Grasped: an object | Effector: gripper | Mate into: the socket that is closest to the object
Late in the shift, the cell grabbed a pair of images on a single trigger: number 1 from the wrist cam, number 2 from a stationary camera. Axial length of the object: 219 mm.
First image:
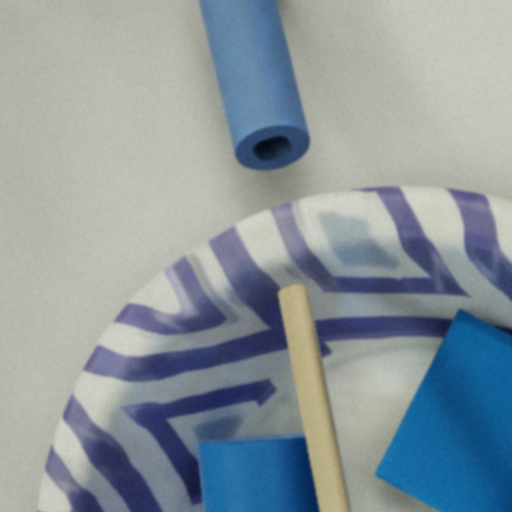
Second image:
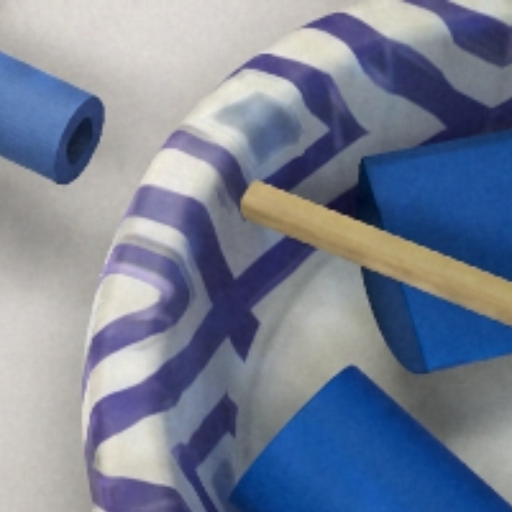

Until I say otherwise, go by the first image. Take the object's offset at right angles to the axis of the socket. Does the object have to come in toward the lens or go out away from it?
out
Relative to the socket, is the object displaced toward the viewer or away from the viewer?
Toward the viewer
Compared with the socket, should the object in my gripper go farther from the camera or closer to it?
It should go farther from the camera.
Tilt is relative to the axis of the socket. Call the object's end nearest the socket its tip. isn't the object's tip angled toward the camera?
no
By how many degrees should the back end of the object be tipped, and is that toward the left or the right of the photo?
2.1°, toward the right.
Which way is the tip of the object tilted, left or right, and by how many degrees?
Right, 2.1 degrees
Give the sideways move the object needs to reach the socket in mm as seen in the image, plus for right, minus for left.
+2.5 mm
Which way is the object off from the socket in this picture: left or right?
left
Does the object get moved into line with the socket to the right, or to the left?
right
